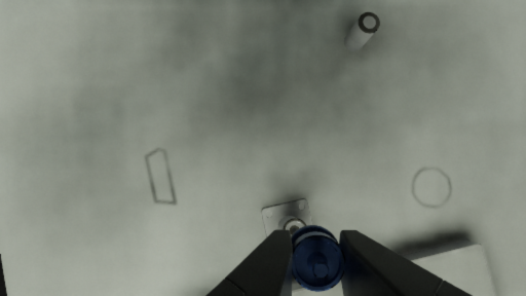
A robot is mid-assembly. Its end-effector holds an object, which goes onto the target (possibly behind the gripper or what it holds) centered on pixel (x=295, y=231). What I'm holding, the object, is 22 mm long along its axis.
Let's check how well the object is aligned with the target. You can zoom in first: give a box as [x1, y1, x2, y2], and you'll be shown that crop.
[260, 186, 370, 296]
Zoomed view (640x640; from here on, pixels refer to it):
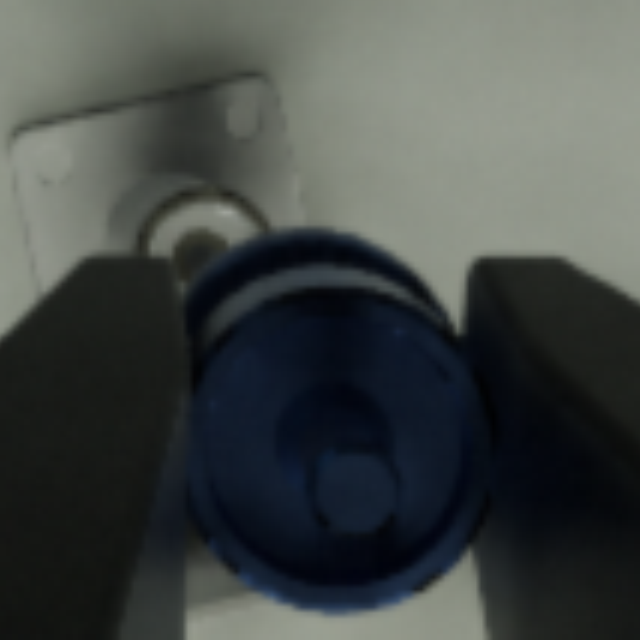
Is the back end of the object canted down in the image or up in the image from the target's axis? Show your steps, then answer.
Leading end at (306, 380)
20 mm back along its center line: (350, 478)
If it were straight, that would be at (407, 454)
The difference has a component of 24.1 px down in the image
At about 26.34 px/mm, that's 24.1 / 26.34 = 0.9 mm
Its back end leans asin(0.9 / 20) = 3° that way, so its leading end points up in the image
Final answer: down
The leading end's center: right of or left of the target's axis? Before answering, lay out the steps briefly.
Leading end at (306, 380), target at (207, 262)
Gap along the axis ≈ 21.7 mm
Pushed straight on, it lands at (231, 324)
Its miss has a component of 22.7 px right
Scale that way ≈ 17.52 px/mm
Offset = 22.7 / 17.52 = 1.3 mm
Final answer: right
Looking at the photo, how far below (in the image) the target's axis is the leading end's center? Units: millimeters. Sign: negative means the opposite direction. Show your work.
Leading end at (306, 380), target at (207, 262)
Gap along the axis ≈ 21.7 mm
Pushed straight on, it lands at (231, 324)
Its miss has a component of 62.2 px down in the image
Scale that way ≈ 18.0 px/mm
Offset = 62.2 / 18.0 = 3.5 mm
Final answer: 3.5
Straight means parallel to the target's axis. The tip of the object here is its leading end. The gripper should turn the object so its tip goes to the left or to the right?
So the tip goes to the left.
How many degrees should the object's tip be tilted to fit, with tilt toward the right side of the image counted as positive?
-6°
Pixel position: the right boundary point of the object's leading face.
(461, 382)
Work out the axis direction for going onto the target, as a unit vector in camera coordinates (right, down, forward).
[-0.08, 0.11, 0.99]
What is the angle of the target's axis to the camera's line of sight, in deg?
10
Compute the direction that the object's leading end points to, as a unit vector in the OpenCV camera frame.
[0.04, 0.06, 1.00]
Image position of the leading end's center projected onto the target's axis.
(278, 306)
